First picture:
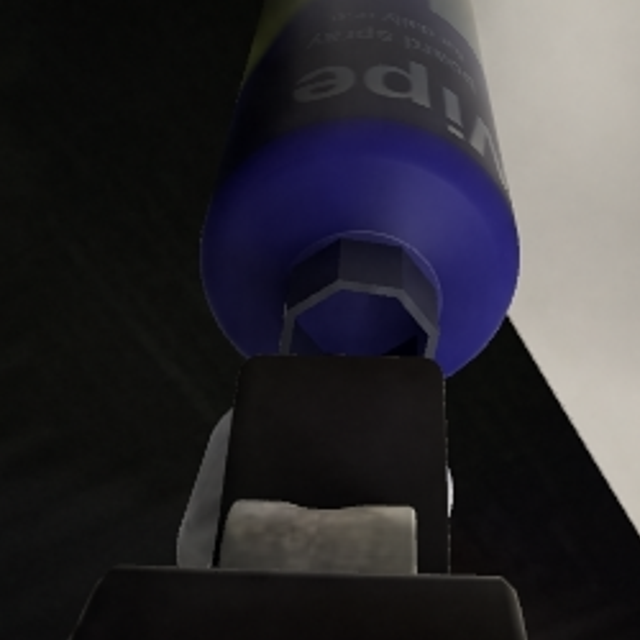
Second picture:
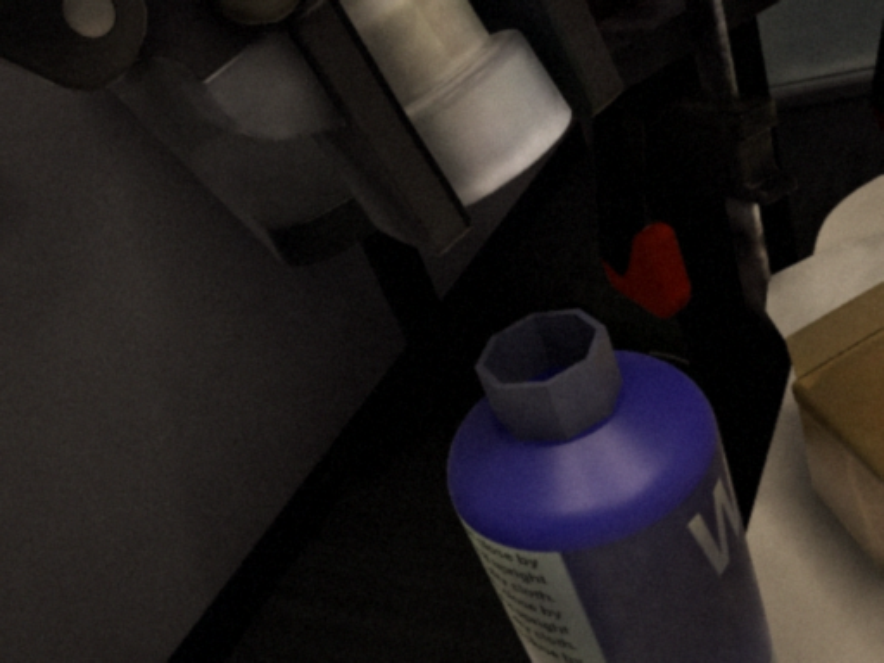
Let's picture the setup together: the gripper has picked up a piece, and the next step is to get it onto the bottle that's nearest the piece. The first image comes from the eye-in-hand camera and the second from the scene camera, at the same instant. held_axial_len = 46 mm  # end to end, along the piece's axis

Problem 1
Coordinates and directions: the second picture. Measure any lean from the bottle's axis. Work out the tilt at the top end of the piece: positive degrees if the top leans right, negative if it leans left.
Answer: -13°
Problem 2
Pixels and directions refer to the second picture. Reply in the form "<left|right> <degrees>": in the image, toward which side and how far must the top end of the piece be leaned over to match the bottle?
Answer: right 13
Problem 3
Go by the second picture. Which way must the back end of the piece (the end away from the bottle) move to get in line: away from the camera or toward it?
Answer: Toward it
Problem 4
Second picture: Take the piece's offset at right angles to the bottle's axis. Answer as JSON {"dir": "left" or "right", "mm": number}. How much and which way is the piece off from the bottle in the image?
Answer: {"dir": "right", "mm": 3.1}
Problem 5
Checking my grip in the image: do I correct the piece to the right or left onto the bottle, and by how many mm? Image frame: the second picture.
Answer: Left, 3.1 mm
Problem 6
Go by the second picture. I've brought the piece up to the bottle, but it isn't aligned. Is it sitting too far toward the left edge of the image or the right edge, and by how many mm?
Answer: The right edge, 3.1 mm
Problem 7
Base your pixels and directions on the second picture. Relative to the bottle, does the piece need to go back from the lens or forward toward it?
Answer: Forward toward the lens, 4.7 mm.
